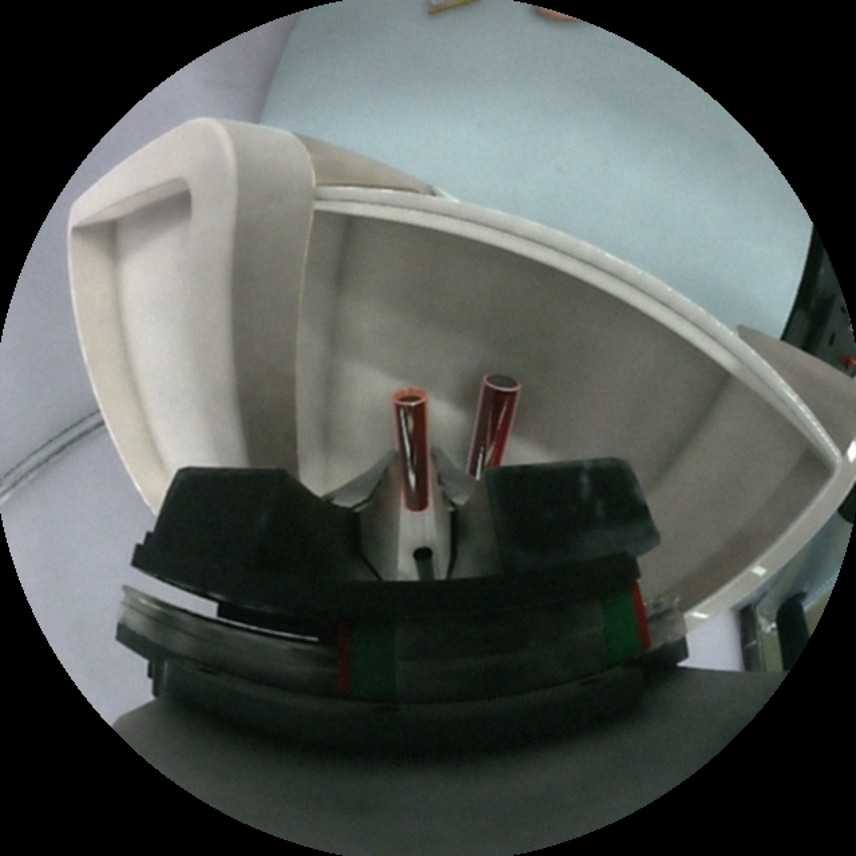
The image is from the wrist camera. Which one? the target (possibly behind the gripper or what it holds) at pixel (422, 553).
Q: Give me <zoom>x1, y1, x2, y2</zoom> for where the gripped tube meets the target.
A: <zoom>360, 440, 500, 580</zoom>
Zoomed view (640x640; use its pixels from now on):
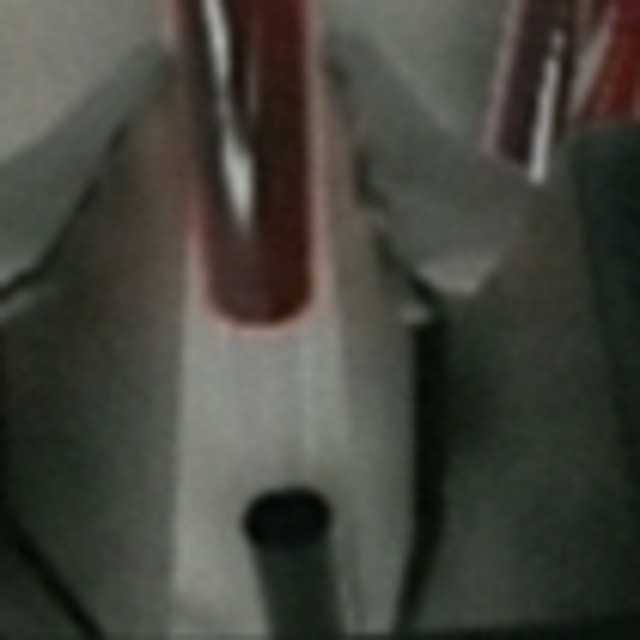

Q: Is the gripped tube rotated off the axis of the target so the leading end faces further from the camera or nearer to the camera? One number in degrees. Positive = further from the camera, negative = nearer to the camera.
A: +8

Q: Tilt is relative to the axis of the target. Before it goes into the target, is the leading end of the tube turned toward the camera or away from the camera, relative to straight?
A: away

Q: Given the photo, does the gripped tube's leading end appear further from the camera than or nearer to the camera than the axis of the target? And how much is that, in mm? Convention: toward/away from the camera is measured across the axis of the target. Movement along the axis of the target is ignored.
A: nearer, 2.4 mm

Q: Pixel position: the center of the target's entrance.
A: (286, 518)

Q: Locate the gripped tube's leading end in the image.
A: (274, 461)

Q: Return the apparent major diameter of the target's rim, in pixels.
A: 81 px

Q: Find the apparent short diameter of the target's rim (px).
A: 60 px

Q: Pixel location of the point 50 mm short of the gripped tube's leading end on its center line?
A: (254, 204)

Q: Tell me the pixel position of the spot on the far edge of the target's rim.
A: (281, 489)

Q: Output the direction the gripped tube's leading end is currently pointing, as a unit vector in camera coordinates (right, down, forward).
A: [0.02, 0.83, 0.56]

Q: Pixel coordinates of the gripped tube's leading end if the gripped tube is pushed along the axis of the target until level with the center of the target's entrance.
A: (287, 531)

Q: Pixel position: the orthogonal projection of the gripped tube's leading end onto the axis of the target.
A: (273, 448)
